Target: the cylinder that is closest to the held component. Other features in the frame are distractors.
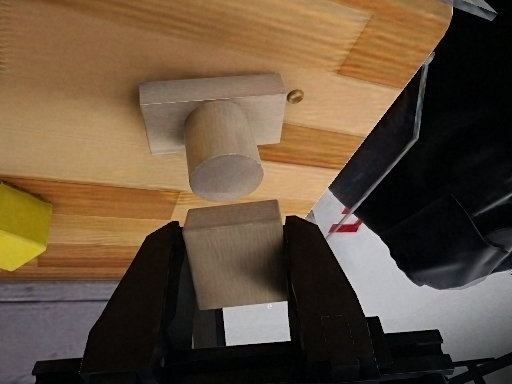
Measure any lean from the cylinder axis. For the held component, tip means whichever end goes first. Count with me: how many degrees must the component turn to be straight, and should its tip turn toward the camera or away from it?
29 degrees, toward the camera.

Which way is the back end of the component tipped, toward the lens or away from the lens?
Toward the lens

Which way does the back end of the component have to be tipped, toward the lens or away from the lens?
Away from the lens

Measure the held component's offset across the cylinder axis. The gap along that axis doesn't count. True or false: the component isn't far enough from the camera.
True

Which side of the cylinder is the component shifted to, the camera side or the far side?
The camera side, 2 mm.

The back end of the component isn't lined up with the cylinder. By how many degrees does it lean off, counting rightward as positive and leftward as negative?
-6°

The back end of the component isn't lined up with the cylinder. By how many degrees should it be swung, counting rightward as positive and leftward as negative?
+6°
